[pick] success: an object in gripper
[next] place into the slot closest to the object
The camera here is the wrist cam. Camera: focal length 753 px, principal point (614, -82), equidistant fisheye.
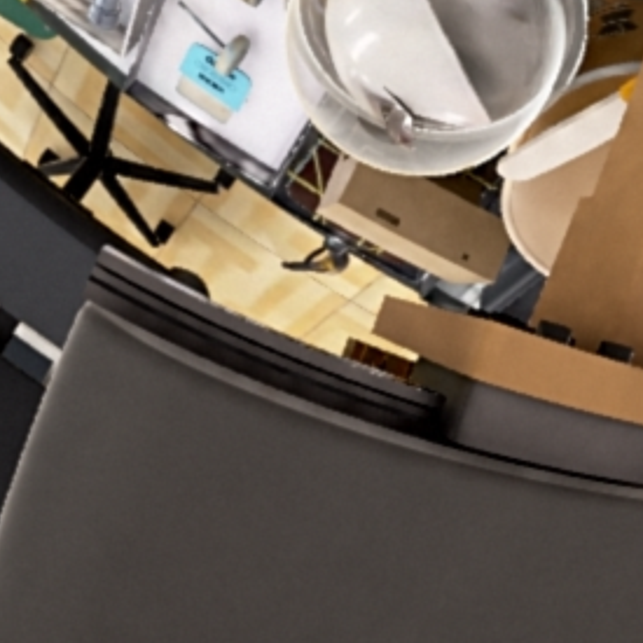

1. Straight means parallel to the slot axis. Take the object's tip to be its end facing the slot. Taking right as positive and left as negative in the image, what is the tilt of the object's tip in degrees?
-6°
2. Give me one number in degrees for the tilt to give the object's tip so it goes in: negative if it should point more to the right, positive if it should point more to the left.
-6°
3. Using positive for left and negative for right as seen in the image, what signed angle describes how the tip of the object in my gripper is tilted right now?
6°
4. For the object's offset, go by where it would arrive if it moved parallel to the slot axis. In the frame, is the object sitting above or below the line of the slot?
Above
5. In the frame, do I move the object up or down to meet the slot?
down
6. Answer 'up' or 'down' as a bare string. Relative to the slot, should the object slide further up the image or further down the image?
down
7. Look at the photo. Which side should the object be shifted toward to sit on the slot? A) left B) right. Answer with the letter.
B
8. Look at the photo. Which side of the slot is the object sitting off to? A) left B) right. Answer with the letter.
A
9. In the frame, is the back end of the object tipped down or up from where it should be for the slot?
up
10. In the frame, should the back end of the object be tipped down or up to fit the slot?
down
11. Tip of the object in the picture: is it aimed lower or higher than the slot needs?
lower
